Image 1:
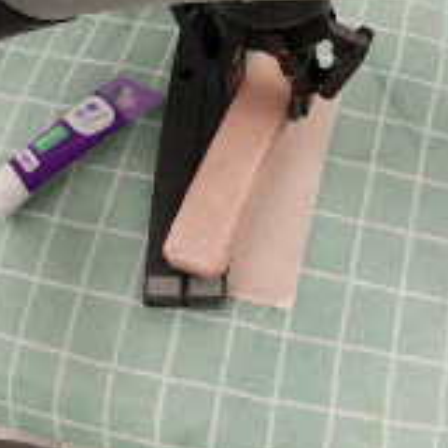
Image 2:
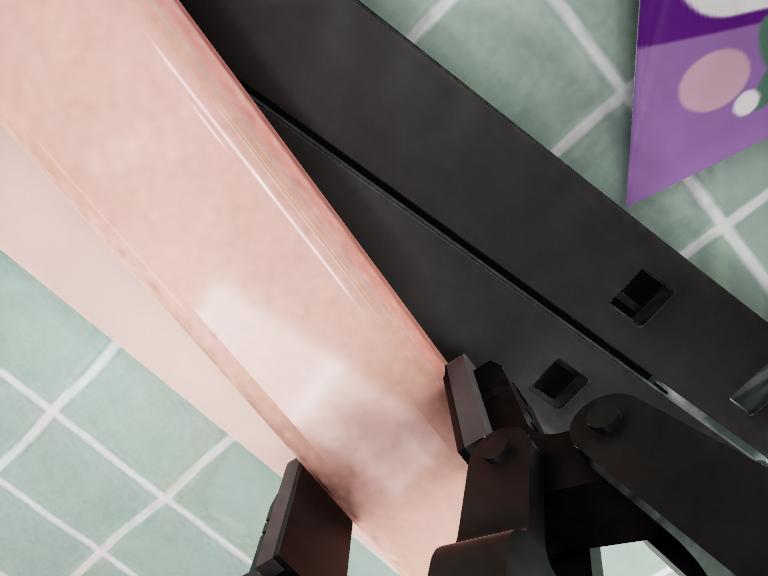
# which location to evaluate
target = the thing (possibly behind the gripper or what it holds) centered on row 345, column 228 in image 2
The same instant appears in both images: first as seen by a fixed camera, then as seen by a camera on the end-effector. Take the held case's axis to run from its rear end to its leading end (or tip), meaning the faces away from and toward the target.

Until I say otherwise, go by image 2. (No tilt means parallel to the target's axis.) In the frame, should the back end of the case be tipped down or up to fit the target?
down
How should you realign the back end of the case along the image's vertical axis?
Tilt it down
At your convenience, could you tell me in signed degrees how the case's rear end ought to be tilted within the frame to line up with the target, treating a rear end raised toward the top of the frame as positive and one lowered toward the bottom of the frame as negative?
-2°
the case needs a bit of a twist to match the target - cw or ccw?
ccw
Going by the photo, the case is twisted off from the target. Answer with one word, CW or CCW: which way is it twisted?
CW
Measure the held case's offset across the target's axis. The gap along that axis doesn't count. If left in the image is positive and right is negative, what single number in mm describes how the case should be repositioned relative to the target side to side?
+26 mm
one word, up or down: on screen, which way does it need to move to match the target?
down
